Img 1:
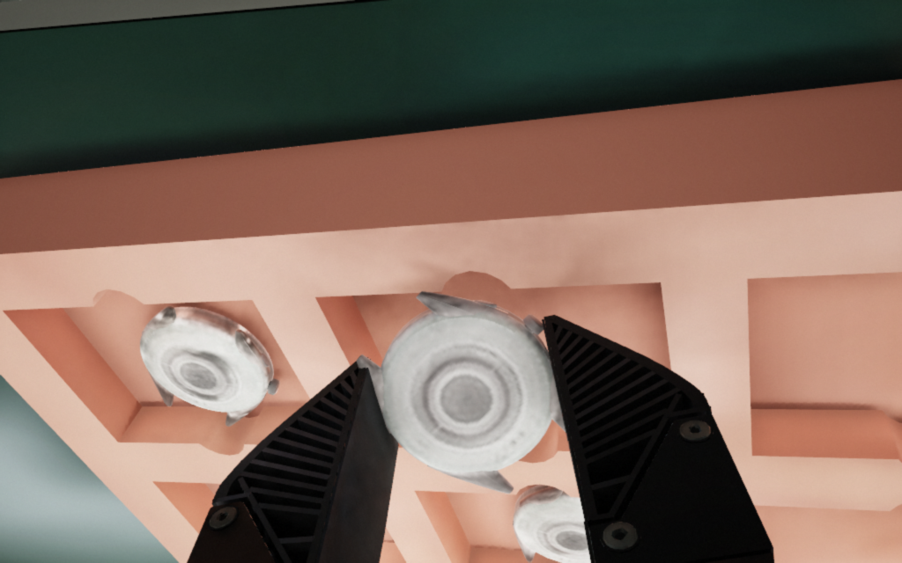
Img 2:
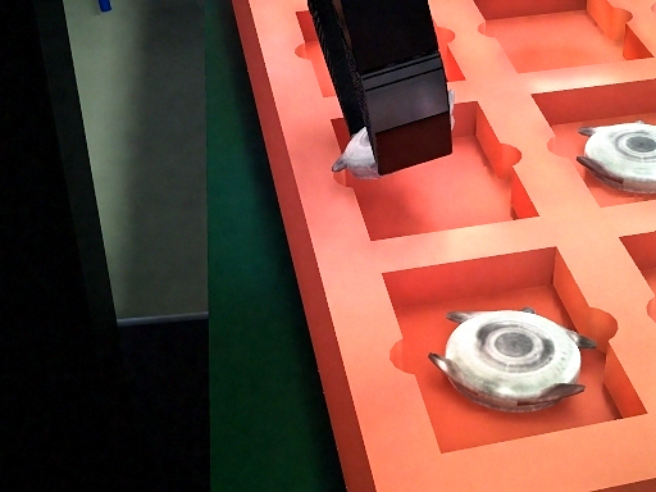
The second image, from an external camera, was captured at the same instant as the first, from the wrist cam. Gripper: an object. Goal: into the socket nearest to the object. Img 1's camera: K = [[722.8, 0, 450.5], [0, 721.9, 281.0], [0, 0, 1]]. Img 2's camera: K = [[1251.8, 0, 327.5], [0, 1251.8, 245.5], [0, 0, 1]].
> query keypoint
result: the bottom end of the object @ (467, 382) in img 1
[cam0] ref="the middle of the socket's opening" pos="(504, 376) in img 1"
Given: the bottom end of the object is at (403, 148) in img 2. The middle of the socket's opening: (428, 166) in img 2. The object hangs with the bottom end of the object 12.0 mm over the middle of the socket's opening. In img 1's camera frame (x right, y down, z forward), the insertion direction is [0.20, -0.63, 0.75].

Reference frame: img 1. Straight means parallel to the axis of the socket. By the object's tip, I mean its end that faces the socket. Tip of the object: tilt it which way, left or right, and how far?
4° to the right
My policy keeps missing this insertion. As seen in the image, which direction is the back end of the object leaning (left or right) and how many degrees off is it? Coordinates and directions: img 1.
Right, 4 degrees
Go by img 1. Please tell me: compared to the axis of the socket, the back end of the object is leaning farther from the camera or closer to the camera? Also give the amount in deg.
closer, 28 degrees
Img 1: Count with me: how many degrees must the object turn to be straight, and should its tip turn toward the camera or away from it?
28 degrees, toward the camera.
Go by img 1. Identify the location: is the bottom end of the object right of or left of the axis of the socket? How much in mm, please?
left, 9 mm
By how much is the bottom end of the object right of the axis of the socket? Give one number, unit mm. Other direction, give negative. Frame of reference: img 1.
-9
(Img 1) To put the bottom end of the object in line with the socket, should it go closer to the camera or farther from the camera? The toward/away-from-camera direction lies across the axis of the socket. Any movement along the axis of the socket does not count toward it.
farther
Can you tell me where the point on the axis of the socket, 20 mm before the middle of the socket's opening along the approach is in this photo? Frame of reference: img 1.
(492, 437)
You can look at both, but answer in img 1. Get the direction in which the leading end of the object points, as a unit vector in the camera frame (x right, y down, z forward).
[0.06, -0.23, 0.97]
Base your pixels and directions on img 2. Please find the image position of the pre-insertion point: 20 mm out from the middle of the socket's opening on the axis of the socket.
(429, 119)
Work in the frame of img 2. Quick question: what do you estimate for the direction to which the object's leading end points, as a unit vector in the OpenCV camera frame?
[0.47, 0.79, 0.39]
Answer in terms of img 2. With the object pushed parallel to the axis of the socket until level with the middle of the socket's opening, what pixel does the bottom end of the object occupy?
(403, 177)
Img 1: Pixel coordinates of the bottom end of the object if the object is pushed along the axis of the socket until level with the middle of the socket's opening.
(476, 347)
